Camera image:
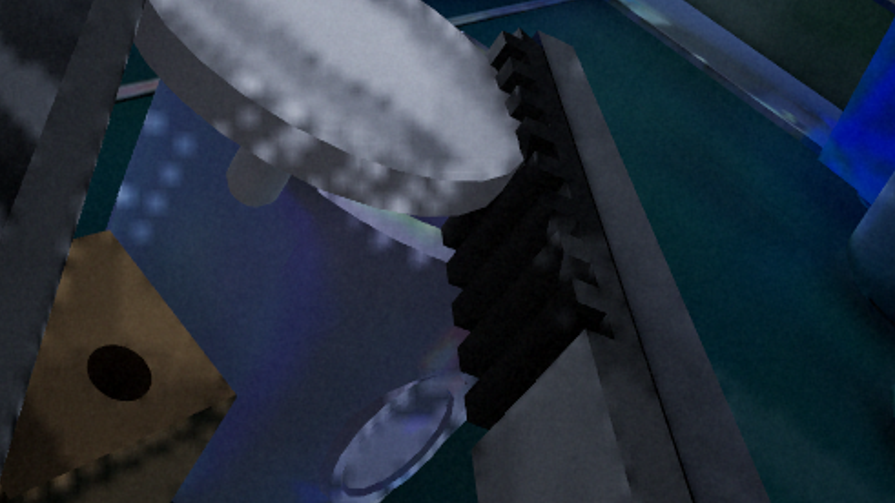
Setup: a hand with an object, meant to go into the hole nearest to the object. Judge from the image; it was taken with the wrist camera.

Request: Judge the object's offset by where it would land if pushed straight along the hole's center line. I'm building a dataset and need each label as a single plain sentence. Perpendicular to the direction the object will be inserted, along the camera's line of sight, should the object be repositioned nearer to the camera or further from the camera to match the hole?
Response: It should be repositioned further from the camera.
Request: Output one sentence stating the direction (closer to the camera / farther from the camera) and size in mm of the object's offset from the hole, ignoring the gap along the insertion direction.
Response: The object is 3.1 mm closer to the camera.
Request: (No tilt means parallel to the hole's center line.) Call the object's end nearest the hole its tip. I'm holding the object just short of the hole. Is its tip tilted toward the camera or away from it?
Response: Toward the camera.
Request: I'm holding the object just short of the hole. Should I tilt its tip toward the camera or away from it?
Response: Away from the camera.
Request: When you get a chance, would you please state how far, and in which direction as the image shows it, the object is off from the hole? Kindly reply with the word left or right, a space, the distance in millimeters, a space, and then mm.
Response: right 2.2 mm
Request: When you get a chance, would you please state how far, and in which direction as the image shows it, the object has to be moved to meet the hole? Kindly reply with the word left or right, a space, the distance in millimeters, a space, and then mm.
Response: left 2.2 mm
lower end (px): [247, 193]
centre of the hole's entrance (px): [119, 372]
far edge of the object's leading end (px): [254, 179]
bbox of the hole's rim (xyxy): [86, 344, 151, 401]
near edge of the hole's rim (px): [106, 395]
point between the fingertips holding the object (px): [318, 10]
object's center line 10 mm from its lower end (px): [302, 97]
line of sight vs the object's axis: 57 deg
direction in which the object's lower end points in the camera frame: [-0.44, 0.80, 0.42]
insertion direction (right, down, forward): [-0.43, 0.79, 0.45]
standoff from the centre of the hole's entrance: 27.2 mm
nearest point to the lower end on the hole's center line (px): [234, 161]
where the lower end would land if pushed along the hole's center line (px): [127, 405]
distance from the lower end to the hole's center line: 3.8 mm
